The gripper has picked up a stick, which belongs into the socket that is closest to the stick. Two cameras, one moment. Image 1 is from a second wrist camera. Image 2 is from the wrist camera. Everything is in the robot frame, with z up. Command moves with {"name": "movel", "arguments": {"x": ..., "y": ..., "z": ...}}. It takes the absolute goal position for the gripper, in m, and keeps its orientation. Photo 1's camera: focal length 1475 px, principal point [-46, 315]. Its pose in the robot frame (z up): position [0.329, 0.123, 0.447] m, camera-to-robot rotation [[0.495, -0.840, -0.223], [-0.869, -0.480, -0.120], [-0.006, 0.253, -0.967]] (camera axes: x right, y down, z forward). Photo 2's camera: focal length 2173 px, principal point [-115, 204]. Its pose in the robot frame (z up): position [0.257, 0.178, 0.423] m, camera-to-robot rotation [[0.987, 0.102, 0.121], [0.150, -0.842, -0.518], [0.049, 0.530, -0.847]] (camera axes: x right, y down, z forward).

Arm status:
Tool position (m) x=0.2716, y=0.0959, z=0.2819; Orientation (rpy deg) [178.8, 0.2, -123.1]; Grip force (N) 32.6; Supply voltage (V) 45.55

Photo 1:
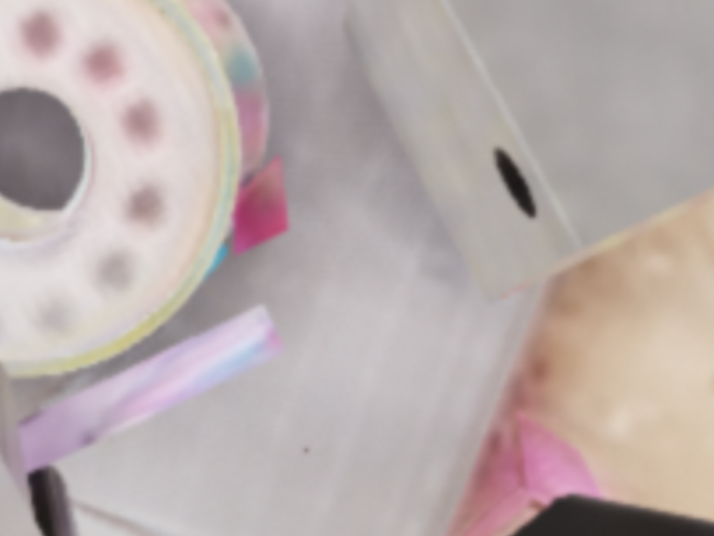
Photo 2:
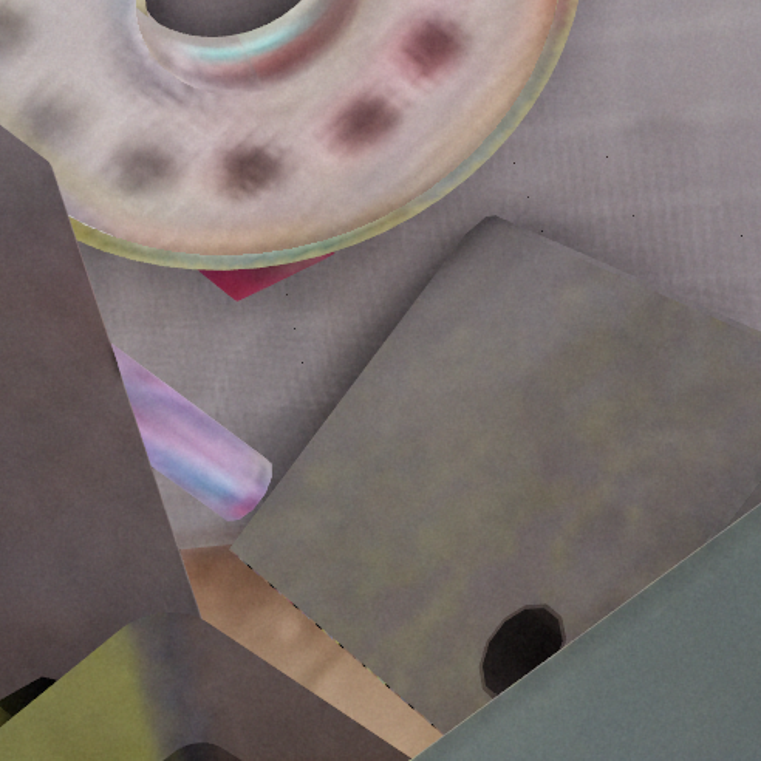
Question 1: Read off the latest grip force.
32.6 N

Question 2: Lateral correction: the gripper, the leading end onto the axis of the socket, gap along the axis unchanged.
{"name": "movel", "arguments": {"x": 0.2738, "y": 0.0993, "z": 0.2847}}
